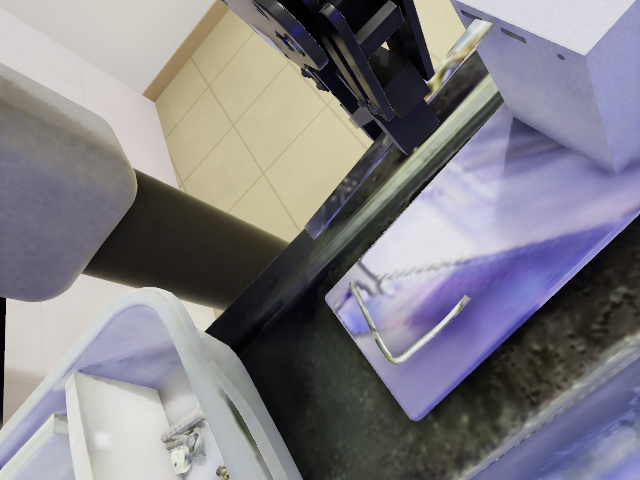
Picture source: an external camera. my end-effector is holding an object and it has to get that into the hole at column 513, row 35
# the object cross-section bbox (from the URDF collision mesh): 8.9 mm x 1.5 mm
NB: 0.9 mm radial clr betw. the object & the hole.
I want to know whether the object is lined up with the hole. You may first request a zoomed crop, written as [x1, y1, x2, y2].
[420, 0, 570, 150]
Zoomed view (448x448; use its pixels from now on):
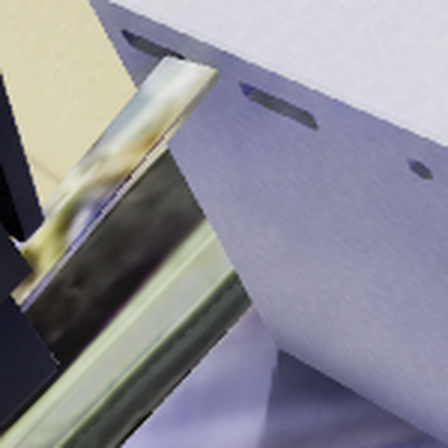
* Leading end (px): (194, 64)
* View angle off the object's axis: 71°
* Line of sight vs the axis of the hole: 71°
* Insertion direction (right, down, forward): [0.64, -0.74, -0.19]
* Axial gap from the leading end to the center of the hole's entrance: 1.1 mm
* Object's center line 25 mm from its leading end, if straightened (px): (39, 246)
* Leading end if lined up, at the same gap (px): (271, 113)
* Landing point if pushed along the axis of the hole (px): (200, 56)
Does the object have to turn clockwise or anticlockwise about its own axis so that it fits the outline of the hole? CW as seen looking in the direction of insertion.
Clockwise
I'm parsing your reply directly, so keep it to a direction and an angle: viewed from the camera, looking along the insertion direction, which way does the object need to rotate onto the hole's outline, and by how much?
clockwise 12°
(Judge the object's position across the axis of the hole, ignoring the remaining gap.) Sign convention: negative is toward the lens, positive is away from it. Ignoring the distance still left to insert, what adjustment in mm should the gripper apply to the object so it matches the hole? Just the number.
-4.0
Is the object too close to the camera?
No.
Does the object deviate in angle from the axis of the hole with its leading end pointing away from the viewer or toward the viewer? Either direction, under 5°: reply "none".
none
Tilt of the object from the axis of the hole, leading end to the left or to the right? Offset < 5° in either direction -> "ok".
ok
